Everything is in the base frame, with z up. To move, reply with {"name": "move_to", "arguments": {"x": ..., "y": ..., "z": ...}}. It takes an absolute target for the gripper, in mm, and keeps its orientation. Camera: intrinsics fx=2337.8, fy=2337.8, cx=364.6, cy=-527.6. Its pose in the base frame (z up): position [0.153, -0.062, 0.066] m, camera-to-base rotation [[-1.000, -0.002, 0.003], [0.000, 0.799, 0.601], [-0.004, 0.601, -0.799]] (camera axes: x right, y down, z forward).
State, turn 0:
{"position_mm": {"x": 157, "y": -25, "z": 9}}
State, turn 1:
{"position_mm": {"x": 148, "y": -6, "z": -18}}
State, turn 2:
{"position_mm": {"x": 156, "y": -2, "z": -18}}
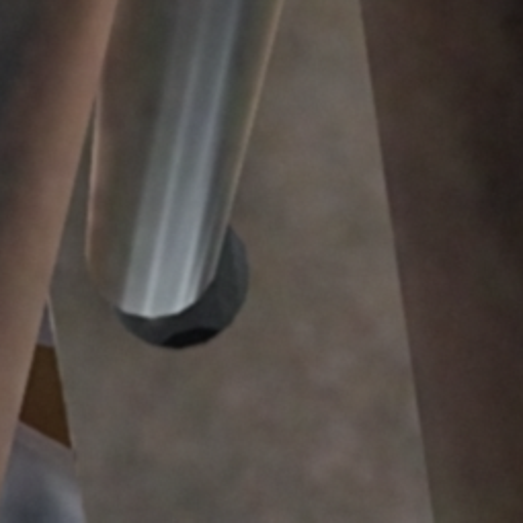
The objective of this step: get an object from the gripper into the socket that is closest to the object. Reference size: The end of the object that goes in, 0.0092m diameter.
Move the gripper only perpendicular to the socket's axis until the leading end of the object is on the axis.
{"name": "move_to", "arguments": {"x": 156, "y": -4, "z": -24}}
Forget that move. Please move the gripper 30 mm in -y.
{"name": "move_to", "arguments": {"x": 156, "y": -32, "z": -18}}
